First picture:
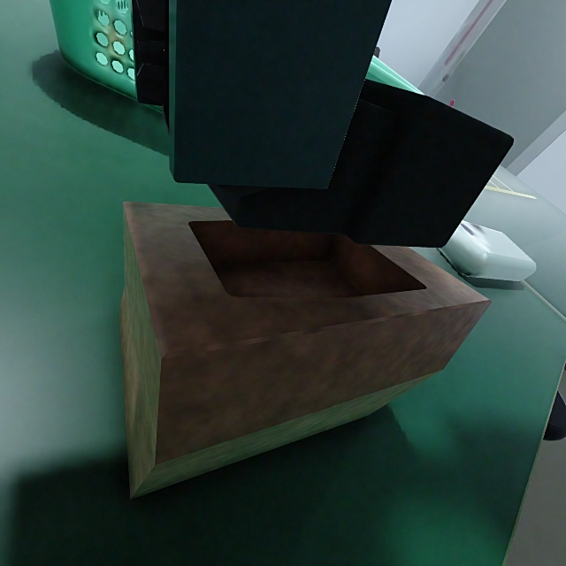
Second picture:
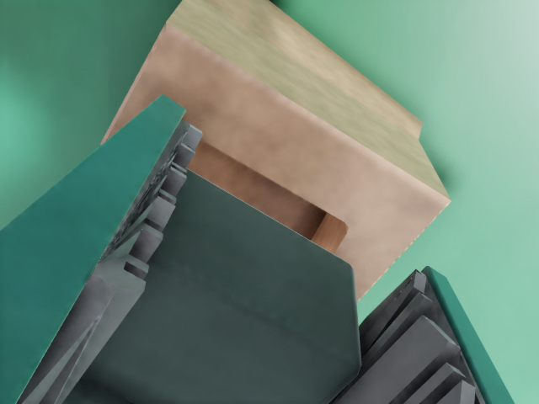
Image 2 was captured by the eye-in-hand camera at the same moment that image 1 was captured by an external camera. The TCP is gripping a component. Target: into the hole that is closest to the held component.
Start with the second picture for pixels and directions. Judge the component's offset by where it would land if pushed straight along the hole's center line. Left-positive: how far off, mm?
1 mm
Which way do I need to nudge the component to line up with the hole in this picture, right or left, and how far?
Right, 1 mm
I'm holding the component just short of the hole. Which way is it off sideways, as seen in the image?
Left.
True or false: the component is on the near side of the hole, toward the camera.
True
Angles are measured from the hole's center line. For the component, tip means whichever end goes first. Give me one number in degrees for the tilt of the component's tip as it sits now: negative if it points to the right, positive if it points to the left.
-4°
